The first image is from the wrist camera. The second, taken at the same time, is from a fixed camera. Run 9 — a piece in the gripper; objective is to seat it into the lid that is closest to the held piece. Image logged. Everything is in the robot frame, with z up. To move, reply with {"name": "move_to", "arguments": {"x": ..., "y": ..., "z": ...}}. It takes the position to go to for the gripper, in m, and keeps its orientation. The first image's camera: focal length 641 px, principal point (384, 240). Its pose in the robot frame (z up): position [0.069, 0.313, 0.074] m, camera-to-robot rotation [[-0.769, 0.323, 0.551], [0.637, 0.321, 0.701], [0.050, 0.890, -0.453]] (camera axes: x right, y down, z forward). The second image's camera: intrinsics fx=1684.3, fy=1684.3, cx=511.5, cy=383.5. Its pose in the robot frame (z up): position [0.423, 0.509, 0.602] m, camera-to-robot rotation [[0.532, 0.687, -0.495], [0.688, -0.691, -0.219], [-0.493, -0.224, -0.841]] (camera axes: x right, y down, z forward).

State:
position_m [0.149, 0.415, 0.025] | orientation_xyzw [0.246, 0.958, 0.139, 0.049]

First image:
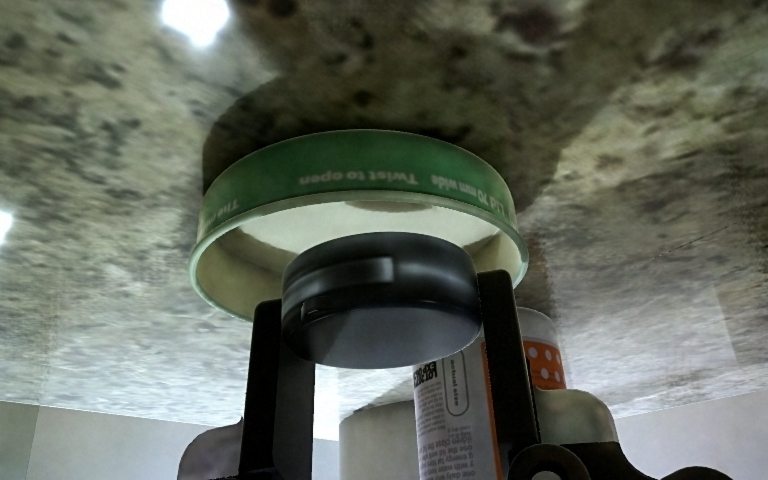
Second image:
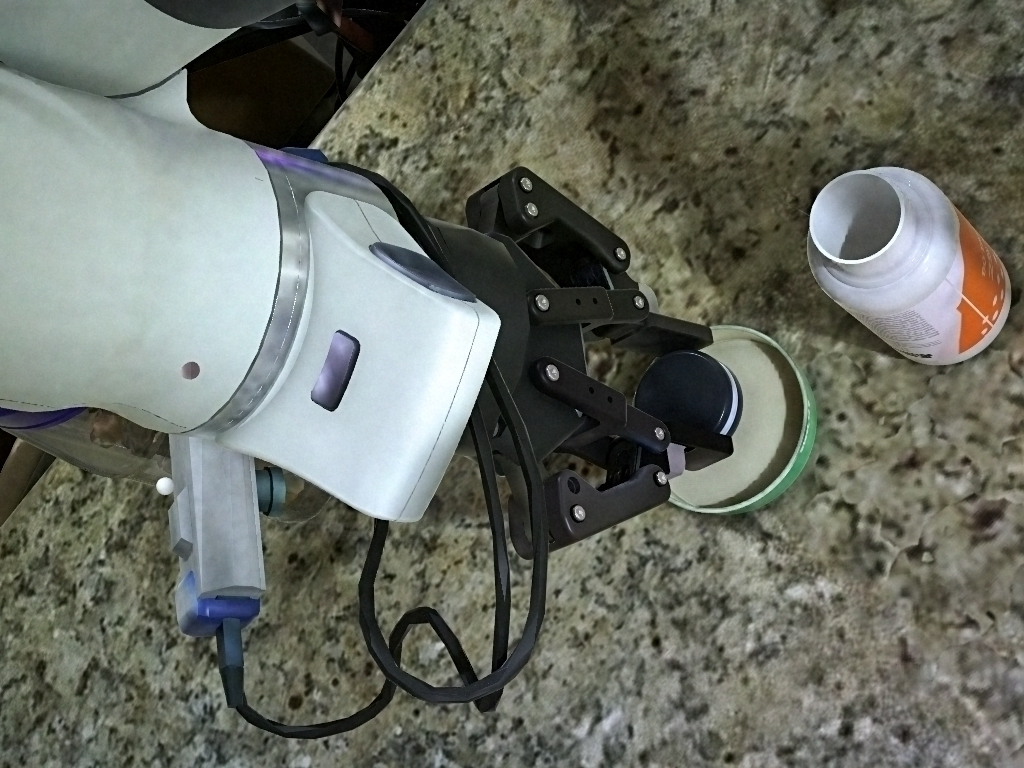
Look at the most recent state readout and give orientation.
[0.246, 0.958, 0.139, 0.049]
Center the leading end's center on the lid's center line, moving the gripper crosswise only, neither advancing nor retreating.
{"name": "move_to", "arguments": {"x": 0.157, "y": 0.418, "z": 0.025}}
